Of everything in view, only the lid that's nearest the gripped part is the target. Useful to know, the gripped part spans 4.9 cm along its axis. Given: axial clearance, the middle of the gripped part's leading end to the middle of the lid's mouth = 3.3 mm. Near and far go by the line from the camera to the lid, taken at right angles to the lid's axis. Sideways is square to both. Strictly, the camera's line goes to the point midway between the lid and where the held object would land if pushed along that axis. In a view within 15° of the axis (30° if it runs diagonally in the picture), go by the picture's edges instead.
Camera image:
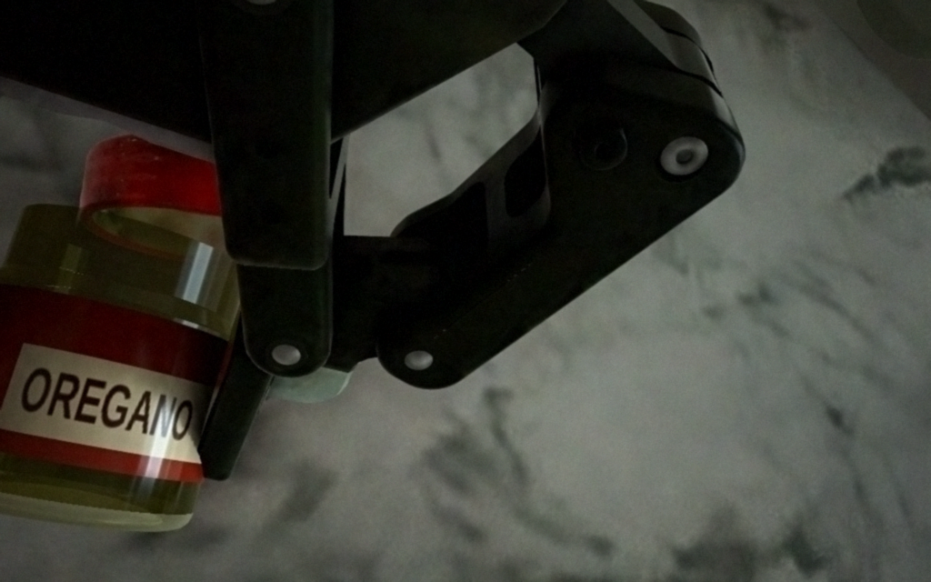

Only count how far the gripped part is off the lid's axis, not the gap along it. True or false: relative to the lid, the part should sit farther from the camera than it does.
True
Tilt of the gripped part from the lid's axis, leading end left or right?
Right
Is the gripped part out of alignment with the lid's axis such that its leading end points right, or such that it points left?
Right
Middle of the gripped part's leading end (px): (139, 246)
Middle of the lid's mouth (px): (200, 240)
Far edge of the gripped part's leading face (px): (139, 266)
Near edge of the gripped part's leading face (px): (139, 219)
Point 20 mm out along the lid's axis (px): (184, 341)
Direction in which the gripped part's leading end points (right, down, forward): [0.18, -0.95, 0.25]
